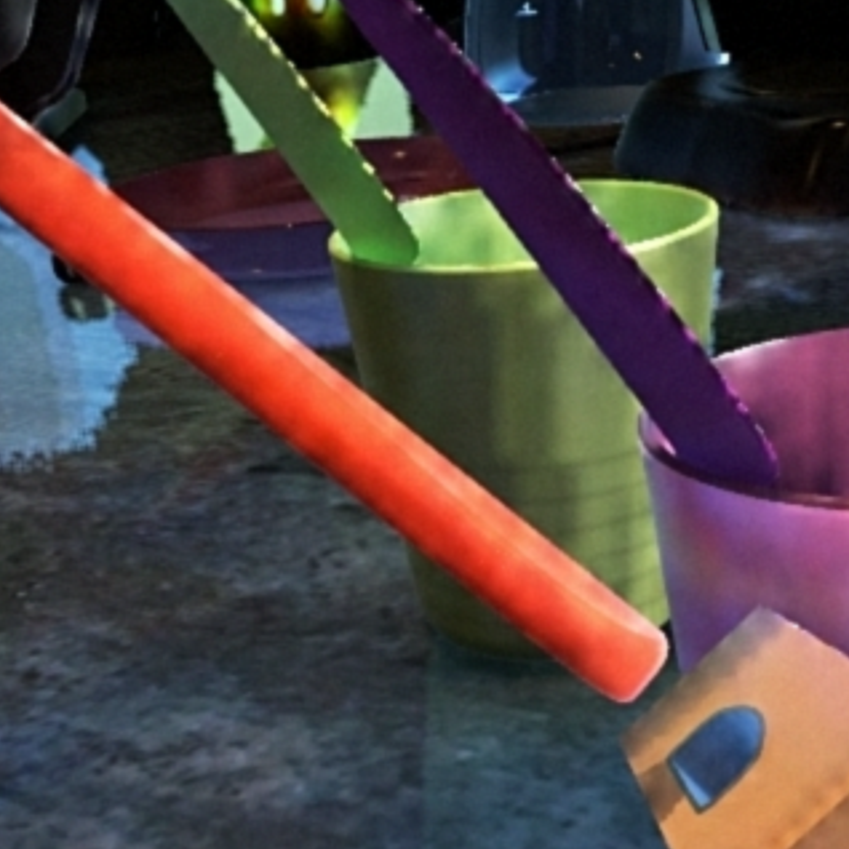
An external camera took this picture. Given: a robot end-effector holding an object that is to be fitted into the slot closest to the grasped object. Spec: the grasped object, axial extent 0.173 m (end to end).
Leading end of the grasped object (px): (651,675)
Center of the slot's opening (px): (719,748)
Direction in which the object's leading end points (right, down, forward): [0.78, 0.61, 0.12]
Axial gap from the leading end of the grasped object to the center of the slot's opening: 0.0090 m
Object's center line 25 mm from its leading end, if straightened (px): (450,465)
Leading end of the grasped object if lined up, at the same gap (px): (650,675)

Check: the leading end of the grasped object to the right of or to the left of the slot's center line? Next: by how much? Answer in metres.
0.0001 m right

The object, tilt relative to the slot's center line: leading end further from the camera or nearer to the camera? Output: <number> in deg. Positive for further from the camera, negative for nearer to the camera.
0

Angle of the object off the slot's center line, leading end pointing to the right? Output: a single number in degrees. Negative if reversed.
8

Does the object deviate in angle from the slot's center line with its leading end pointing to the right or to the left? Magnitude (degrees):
8° right
